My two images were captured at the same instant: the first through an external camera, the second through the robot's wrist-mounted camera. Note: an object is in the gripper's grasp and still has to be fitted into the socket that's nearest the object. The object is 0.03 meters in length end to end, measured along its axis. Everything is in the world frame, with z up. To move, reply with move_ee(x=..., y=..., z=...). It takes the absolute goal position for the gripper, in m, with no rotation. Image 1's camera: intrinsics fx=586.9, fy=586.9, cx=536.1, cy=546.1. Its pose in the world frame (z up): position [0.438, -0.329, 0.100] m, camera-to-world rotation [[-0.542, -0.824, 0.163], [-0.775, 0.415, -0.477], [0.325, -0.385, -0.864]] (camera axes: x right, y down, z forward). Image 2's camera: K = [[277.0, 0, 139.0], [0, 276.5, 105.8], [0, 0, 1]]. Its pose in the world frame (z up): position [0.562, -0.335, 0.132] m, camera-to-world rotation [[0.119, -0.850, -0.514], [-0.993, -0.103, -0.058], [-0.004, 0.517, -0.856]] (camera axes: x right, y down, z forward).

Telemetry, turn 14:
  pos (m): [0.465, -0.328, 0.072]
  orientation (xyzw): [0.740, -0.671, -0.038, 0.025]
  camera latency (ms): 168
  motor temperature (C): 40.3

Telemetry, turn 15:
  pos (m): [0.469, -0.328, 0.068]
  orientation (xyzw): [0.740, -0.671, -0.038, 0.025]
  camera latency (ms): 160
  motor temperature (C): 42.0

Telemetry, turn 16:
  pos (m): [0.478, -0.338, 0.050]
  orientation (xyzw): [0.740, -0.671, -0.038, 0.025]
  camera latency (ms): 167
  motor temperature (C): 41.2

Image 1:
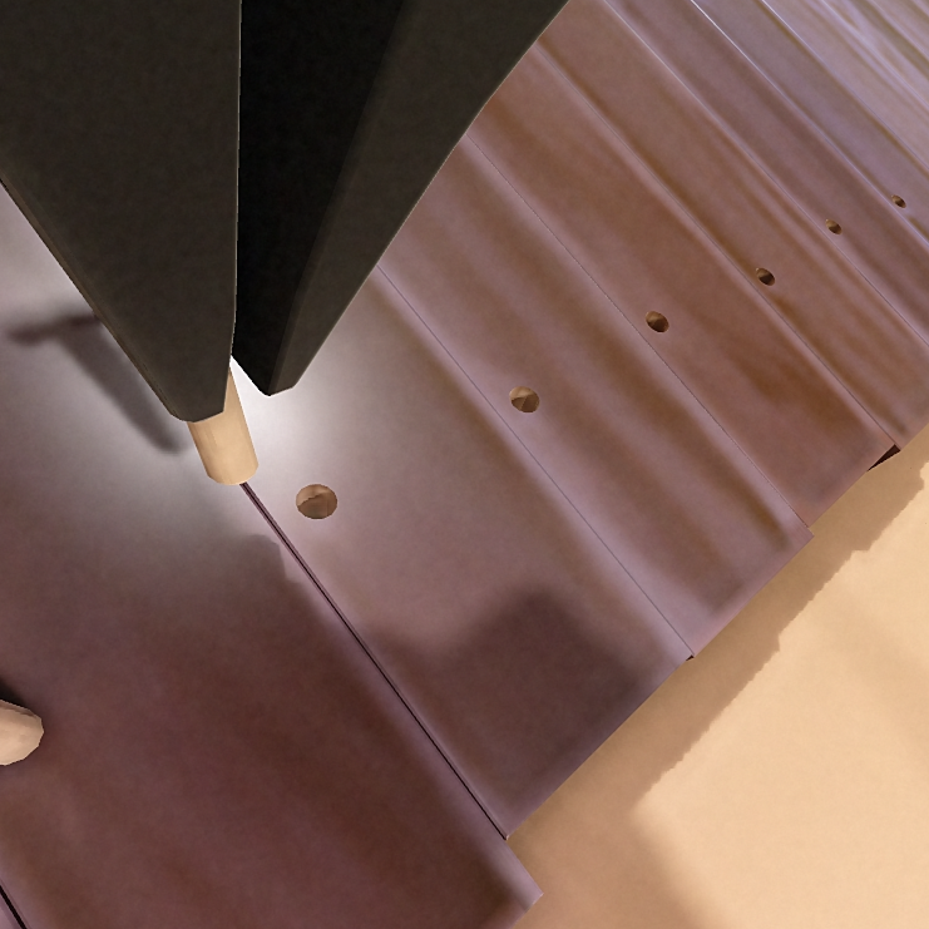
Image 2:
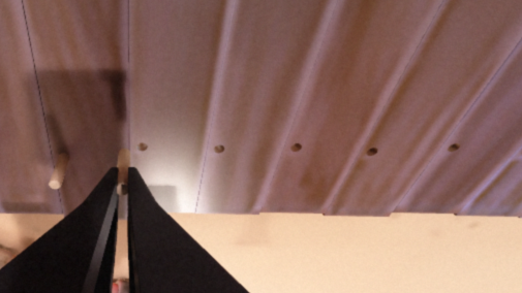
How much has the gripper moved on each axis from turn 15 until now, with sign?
[0.009, -0.010, -0.018]
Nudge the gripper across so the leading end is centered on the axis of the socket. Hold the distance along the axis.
move_ee(x=0.475, y=-0.347, z=0.050)
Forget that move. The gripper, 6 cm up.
move_ee(x=0.478, y=-0.338, z=0.110)
